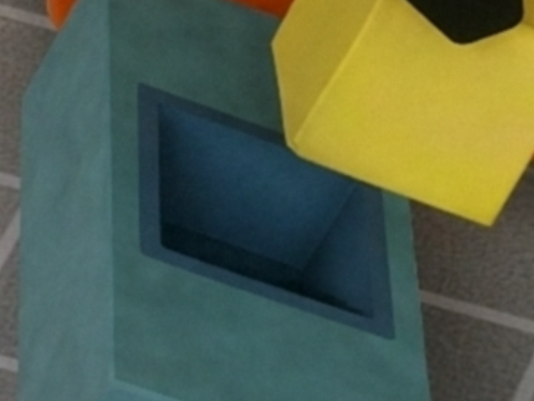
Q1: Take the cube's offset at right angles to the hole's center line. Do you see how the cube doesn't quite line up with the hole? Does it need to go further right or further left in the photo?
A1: It needs to go further left.

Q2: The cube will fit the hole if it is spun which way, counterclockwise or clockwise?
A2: counterclockwise

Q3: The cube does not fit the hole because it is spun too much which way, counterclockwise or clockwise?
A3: clockwise

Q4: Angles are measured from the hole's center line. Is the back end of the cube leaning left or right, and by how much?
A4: Left, 3°

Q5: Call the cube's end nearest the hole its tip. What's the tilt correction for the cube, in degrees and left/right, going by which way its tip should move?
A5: 3° left

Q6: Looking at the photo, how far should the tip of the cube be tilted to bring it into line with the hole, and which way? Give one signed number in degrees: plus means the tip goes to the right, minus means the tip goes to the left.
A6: -3°

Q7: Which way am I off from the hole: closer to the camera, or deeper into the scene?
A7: Deeper into the scene.

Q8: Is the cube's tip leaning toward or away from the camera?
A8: It's leaning toward the camera.

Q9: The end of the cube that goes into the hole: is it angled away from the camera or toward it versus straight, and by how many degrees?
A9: Toward the camera, 8°

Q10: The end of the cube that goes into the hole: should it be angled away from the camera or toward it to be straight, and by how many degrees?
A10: Away from the camera, 8°
